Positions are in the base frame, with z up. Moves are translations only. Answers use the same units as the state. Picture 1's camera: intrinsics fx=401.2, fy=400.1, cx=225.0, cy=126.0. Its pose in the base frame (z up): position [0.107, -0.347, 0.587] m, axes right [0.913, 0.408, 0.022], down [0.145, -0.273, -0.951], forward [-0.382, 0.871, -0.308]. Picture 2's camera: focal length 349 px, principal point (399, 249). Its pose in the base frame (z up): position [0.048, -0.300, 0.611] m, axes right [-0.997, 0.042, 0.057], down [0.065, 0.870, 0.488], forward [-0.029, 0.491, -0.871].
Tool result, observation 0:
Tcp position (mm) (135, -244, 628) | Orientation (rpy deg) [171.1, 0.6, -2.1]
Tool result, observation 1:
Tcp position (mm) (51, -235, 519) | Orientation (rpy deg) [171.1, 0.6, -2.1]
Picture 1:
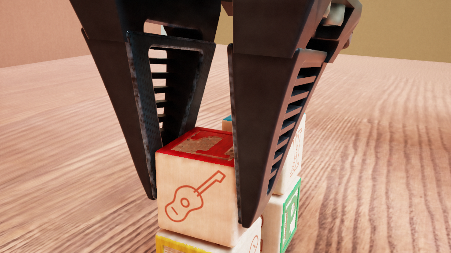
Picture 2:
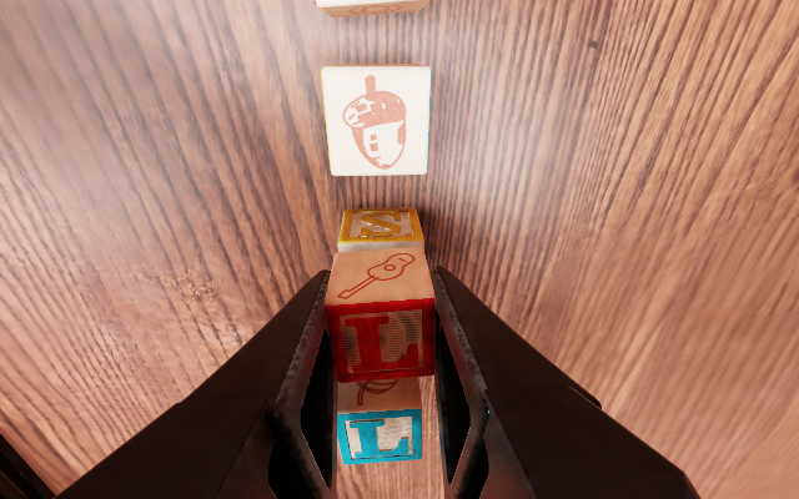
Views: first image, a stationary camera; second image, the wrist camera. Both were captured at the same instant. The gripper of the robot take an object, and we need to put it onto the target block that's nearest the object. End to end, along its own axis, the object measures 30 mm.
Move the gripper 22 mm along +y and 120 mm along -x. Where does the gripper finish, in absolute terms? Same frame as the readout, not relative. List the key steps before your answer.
Now at (51, -235, 519)
Move by (-120, 22, 0)
x: 51 - 120 = -69
y: -235 + 22 = -213
z: 519 + 0 = 519
Answer: (-69, -213, 519)
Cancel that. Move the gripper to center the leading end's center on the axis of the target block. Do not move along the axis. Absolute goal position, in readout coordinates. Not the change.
(51, -237, 519)
